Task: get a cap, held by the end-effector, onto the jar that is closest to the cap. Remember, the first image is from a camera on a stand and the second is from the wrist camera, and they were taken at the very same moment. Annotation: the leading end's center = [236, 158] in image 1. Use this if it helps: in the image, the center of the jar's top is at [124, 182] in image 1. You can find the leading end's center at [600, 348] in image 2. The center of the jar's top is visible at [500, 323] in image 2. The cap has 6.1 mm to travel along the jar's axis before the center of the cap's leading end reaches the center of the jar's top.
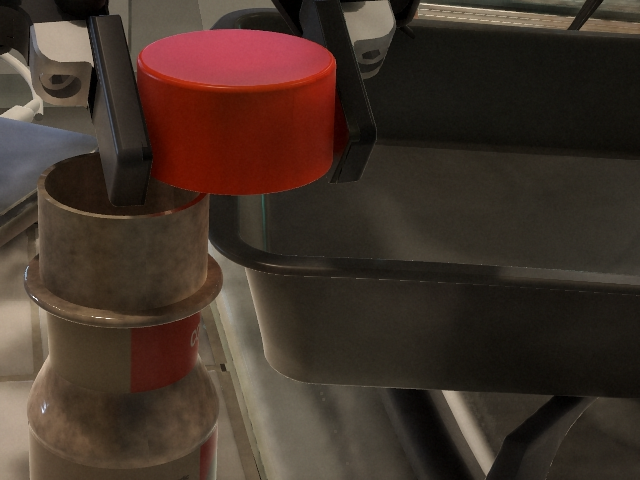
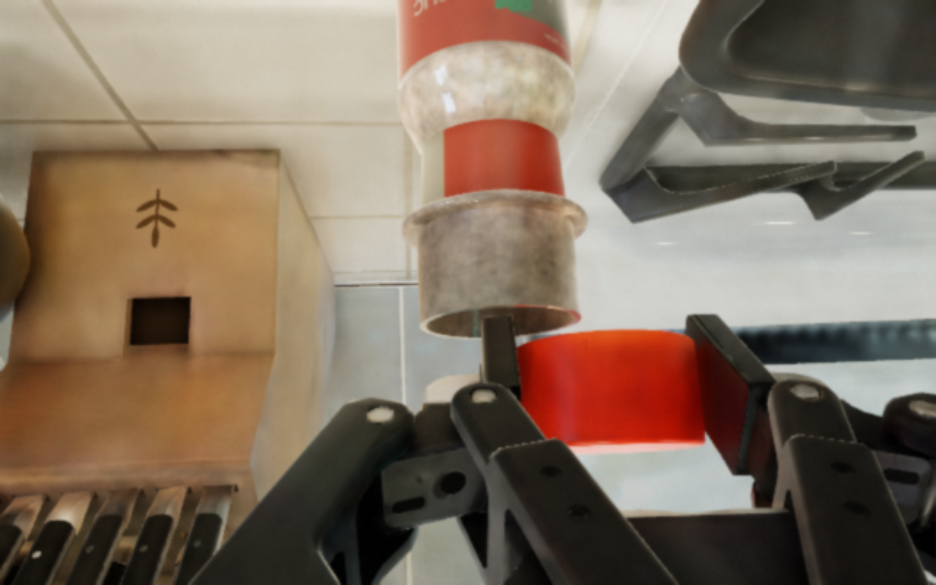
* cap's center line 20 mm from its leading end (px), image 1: [236, 71]
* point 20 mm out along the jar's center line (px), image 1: [124, 97]
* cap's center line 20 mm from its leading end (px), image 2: [607, 434]
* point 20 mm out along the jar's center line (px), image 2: [505, 410]
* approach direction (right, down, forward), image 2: [-0.05, -0.97, 0.25]
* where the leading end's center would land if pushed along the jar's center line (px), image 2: [598, 323]
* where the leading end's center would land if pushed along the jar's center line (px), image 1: [235, 184]
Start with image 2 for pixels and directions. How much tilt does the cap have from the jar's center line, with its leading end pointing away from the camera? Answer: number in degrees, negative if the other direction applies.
+2
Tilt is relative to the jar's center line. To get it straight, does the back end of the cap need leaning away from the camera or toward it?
Away from the camera
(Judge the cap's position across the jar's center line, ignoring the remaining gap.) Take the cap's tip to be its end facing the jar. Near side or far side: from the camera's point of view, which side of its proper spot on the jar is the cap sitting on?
Far side
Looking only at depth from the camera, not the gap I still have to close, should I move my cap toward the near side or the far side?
Toward the near side.
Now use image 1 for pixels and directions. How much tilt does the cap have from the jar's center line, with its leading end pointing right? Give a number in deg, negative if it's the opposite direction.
+1
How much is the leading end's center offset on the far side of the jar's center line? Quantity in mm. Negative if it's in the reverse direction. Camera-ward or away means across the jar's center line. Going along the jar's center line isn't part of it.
+0.6
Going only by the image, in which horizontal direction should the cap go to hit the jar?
Leftward
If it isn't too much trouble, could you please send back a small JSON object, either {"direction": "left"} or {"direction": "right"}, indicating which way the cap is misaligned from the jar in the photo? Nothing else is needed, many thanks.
{"direction": "right"}
